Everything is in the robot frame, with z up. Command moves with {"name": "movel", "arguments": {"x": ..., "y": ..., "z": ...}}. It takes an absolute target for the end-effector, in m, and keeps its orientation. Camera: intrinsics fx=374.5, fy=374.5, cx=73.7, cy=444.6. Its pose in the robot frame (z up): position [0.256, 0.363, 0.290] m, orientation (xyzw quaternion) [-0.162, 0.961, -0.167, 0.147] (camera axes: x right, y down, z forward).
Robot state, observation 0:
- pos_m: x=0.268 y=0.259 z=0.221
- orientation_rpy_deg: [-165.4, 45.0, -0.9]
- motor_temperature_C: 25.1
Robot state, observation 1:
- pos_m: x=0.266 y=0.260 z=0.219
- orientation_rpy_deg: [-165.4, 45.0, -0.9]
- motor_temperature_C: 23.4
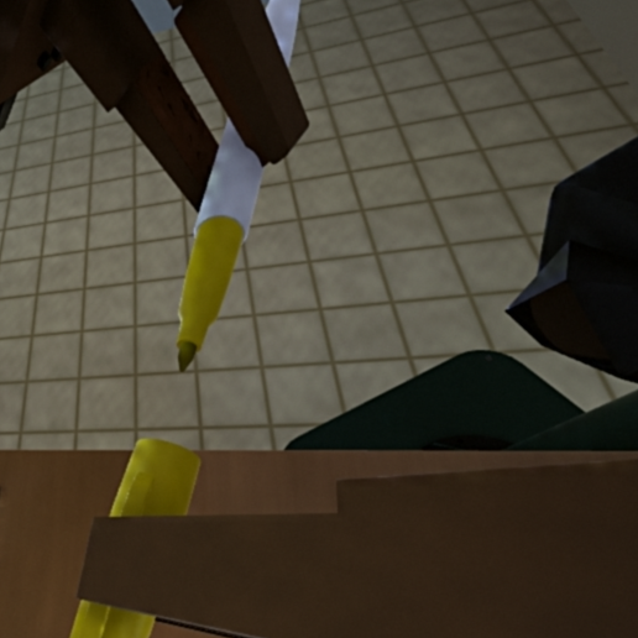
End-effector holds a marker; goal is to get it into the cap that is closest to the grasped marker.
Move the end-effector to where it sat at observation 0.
{"name": "movel", "arguments": {"x": 0.268, "y": 0.259, "z": 0.221}}

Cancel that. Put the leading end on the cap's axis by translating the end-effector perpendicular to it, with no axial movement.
{"name": "movel", "arguments": {"x": 0.264, "y": 0.260, "z": 0.217}}
